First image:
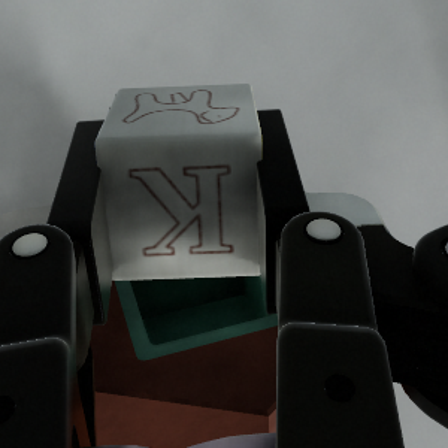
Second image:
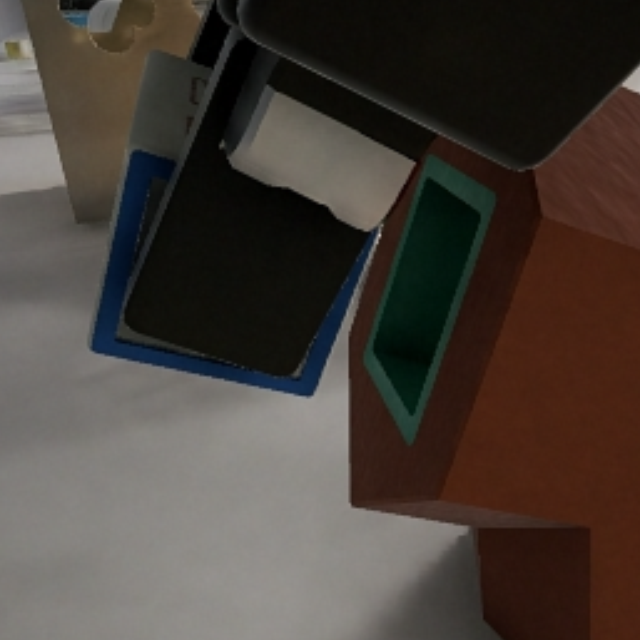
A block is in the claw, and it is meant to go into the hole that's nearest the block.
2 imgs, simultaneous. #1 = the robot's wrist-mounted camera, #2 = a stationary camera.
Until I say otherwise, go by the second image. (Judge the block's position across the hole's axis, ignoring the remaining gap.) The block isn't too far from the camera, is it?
No, it isn't.
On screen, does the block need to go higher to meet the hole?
No
